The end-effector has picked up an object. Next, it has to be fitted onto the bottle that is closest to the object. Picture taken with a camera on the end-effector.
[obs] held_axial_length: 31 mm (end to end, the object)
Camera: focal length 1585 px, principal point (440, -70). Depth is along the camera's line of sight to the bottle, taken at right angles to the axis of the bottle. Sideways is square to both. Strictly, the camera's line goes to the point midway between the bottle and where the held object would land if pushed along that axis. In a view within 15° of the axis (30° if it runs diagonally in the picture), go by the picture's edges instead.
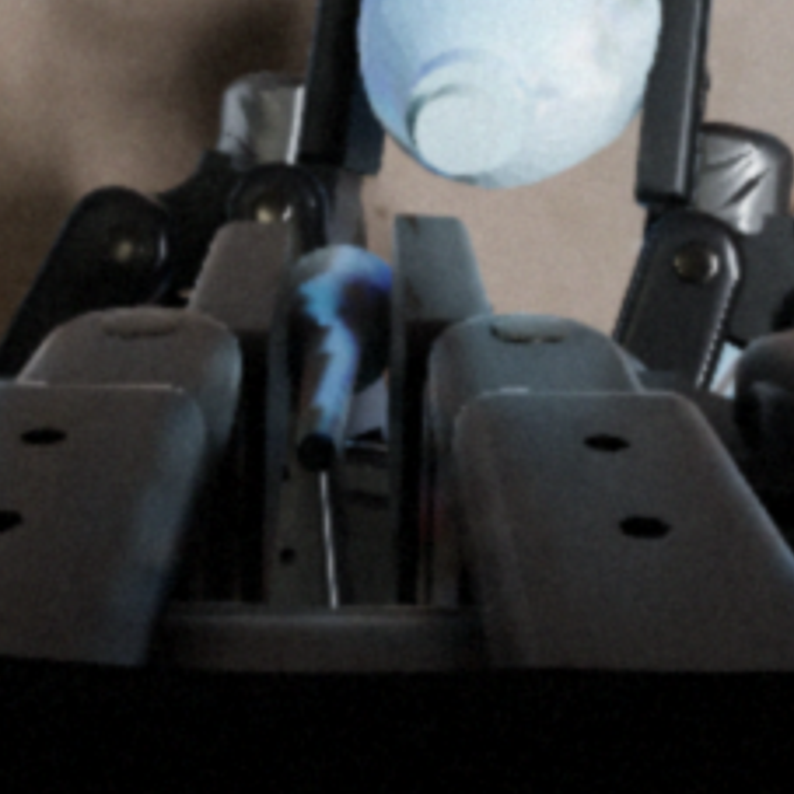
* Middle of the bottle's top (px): (456, 135)
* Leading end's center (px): (339, 315)
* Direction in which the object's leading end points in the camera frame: [-0.01, -0.05, 1.00]
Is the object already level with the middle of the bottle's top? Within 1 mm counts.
No
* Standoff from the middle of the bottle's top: 24.9 mm
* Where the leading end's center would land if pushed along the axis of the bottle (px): (401, 199)
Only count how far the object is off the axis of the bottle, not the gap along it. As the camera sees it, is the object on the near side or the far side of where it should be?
the far side
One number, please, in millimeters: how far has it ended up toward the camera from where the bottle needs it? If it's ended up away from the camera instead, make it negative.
-9.7 mm
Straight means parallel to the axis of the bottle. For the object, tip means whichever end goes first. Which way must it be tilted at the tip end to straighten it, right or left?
right
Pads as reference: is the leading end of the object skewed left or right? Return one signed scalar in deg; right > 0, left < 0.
+3
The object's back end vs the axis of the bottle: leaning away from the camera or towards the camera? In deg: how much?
Towards, 17°
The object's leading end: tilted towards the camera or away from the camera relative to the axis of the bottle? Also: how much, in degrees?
Away, 17°
